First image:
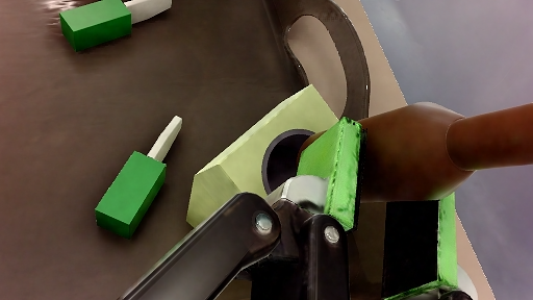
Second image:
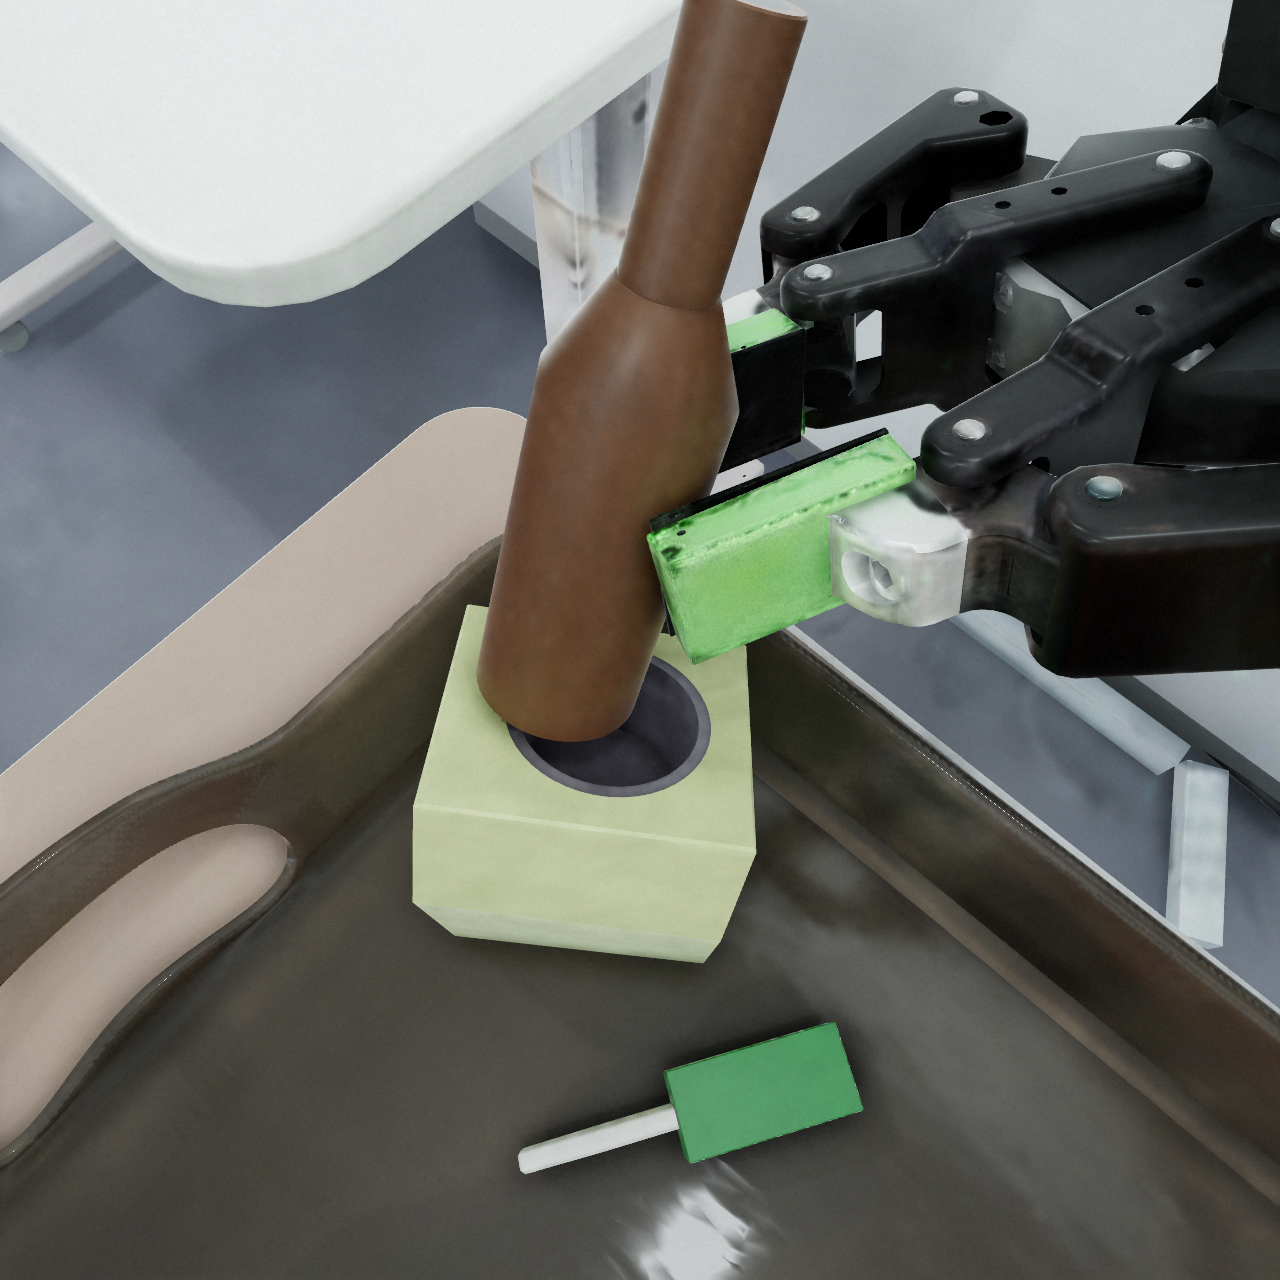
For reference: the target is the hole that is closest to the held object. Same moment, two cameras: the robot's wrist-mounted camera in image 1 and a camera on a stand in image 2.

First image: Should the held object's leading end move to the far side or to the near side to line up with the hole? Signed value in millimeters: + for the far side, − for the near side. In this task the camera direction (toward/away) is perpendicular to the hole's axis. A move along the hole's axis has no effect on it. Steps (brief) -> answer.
The first image: leading end at [328, 167], hole at [303, 174]
The second image: leading end at [557, 681], hole at [609, 714]
Let g be the gap along the axis, d the offset away from the first image's camera, and s the offset downward in the first image
s ≈ 0.1 mm
In the first image it looks 9.9 mm out along the axis: 0.52 g + 0.86 d = 9.9
In the second image it looks -10.0 mm across the axis (right is positive): -0.94 d + 0.33 s = -10.0
Solving: g = 1.4 mm, d = 10.7 mm
Answer: -10.7

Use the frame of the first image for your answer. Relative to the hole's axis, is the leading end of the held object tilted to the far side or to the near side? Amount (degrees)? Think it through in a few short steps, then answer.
If it were straight, the held object would be seen about 34° from end-on
It's seen about 30° from end-on
Its tail end leans 34 - 30 = 4° to the near side, so its leading end points to the far side
Answer: far side, 4 degrees

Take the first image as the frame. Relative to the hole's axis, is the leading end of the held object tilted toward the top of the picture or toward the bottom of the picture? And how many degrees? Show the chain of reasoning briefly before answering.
Leading end at [328, 167]
50 mm back along its center line: [411, 153]
If it were straight, that would be at [417, 140]
The difference has a component of 11.1 px toward the bottom of the picture
At about 3.36 px/mm, that's 11.1 / 3.36 = 3.3 mm
Its tail end leans asin(3.3 / 50) = 4° that way, so its leading end points toward the top of the picture
Answer: up, 4 degrees

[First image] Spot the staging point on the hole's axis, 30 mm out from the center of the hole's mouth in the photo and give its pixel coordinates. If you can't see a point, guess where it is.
[349, 160]

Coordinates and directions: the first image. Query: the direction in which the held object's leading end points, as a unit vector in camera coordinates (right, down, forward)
[-0.38, 0.11, 0.92]

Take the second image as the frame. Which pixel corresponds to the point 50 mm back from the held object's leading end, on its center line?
[626, 433]

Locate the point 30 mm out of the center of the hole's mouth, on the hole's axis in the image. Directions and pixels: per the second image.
[636, 580]

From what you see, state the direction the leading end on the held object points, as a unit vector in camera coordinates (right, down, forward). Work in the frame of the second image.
[-0.25, 0.73, 0.64]

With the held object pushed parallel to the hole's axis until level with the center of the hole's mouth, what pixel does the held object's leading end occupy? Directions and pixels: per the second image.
[556, 688]

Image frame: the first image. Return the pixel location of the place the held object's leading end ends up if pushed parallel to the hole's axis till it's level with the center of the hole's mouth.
[326, 167]
